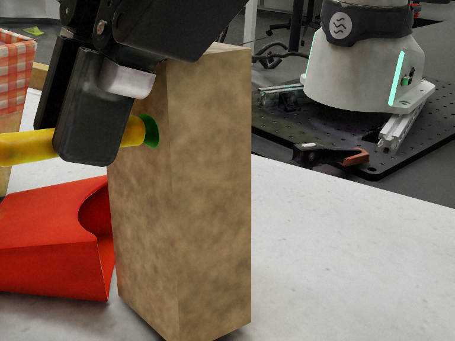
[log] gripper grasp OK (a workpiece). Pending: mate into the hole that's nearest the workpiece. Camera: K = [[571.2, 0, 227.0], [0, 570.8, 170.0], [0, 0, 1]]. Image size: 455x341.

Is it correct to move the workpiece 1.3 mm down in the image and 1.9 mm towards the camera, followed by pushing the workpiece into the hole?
Not yet. Swing the workpiece's rear end 3° down in the image, pivoting on its leading end. Then make that move, and push it straight in.

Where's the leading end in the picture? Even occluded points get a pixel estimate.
(140, 128)

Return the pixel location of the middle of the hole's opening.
(148, 130)

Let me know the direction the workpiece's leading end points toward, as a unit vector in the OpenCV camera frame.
[0.80, -0.17, 0.58]

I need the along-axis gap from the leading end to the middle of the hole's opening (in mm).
2.3

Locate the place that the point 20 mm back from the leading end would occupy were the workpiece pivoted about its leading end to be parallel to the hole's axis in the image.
(90, 138)

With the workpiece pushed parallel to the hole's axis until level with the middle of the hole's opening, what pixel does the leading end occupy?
(145, 127)
